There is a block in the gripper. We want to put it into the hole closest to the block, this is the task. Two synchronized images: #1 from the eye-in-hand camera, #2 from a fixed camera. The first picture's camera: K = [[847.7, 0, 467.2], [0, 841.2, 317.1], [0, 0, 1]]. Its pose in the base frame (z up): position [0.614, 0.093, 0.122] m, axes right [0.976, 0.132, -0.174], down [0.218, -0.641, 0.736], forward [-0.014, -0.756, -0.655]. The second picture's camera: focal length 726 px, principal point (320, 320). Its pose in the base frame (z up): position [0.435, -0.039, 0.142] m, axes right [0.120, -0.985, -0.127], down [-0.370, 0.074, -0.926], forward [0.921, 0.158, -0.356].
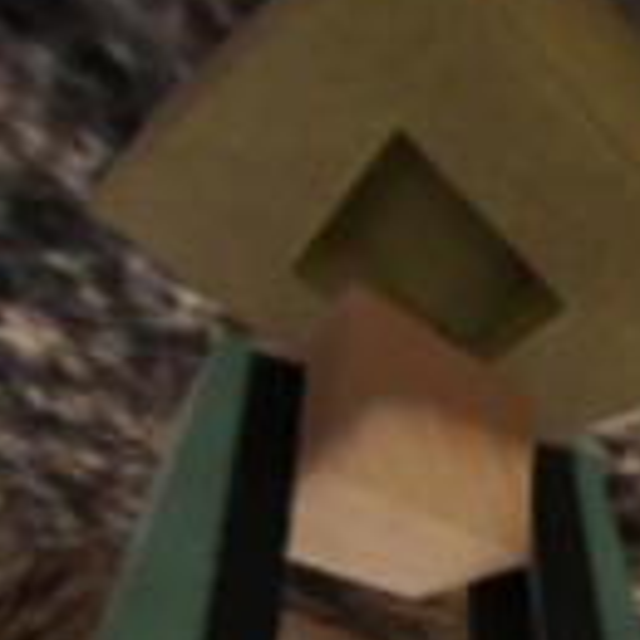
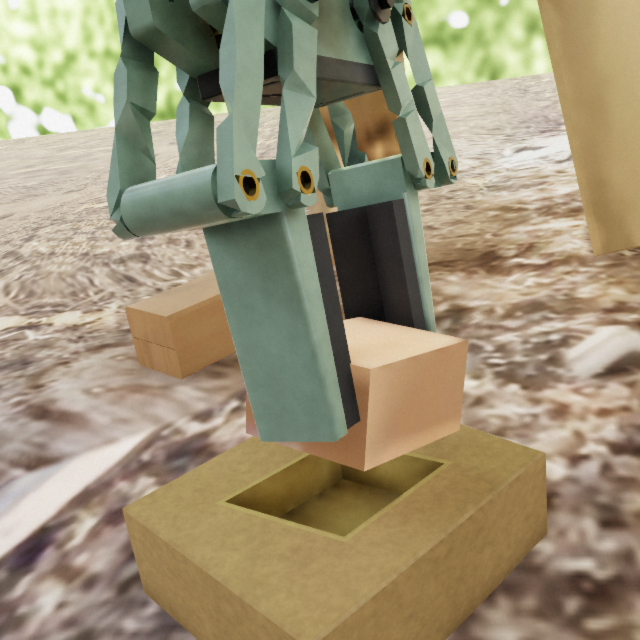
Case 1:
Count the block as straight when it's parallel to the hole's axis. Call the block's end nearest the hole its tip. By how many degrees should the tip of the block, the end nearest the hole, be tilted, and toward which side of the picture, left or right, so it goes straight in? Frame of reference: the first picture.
7° to the right
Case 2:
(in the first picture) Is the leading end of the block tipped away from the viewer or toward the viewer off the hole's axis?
toward
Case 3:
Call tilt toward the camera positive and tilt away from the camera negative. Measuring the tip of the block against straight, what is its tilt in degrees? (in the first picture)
+8°
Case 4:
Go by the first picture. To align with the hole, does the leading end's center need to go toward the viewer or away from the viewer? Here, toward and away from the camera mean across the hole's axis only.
toward
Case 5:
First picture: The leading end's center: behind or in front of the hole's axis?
behind
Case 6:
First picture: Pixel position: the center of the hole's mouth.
(428, 283)
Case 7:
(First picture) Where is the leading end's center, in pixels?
(400, 385)
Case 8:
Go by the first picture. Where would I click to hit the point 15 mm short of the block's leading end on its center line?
(387, 474)
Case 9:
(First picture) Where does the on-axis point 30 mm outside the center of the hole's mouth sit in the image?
(384, 434)
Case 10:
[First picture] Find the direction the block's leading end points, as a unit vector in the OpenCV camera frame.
[0.09, -0.84, 0.53]
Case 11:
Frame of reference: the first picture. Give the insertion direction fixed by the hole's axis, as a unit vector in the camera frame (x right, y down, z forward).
[0.17, -0.74, 0.65]
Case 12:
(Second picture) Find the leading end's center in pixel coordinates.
(354, 431)
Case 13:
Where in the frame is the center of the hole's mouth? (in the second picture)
(335, 482)
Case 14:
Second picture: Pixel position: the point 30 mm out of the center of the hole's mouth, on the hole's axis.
(321, 386)
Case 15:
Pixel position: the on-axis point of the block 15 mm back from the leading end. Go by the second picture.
(357, 379)
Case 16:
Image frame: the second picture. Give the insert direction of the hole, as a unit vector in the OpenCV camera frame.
[0.13, 0.93, 0.36]
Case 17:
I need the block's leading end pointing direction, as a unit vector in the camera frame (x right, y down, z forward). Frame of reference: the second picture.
[-0.04, 0.96, 0.27]
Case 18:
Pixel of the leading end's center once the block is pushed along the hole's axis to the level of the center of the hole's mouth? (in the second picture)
(361, 482)
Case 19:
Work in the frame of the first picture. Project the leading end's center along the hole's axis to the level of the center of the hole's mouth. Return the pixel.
(421, 311)
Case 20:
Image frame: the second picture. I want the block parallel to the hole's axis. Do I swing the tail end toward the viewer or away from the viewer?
toward
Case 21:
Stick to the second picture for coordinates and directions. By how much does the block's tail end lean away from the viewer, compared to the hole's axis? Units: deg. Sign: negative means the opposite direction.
+5
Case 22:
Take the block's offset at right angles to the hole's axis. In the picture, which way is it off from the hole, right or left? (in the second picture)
right
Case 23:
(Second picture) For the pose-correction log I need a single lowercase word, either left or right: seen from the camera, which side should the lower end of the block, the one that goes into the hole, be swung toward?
right
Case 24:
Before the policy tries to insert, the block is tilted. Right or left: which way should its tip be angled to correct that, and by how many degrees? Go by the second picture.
Right, 10 degrees
